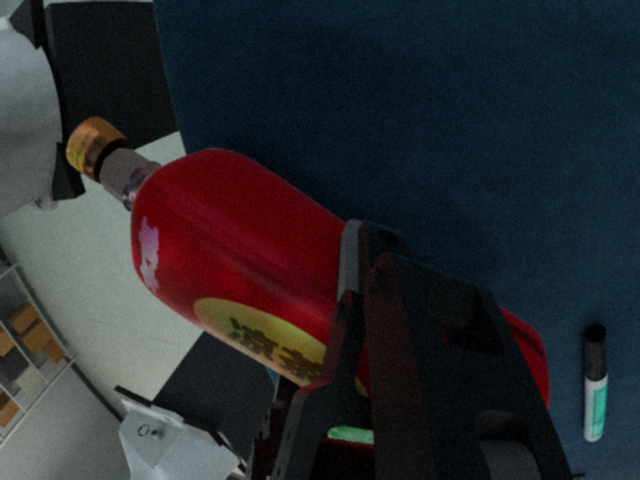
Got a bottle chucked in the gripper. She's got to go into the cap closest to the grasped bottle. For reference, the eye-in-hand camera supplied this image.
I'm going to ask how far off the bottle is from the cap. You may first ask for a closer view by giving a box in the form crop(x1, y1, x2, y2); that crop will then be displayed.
crop(40, 100, 240, 300)
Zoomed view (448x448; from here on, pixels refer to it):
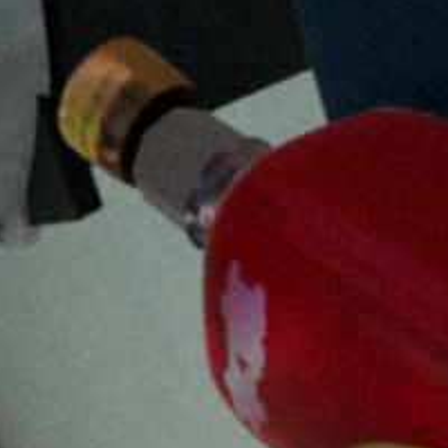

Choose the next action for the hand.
Swing the bottle's back end 10.2 degrees away from the viewer, pivoting on its leading end. Shift the bottle 1.5 mm toward the top of the picture. Then push it straight in.
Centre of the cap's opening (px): (161, 137)
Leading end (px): (174, 154)
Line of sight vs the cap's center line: 54.8 degrees
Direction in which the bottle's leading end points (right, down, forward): [-0.85, -0.51, 0.13]
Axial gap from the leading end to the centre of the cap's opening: 6.3 mm
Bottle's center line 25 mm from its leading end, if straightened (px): (247, 209)
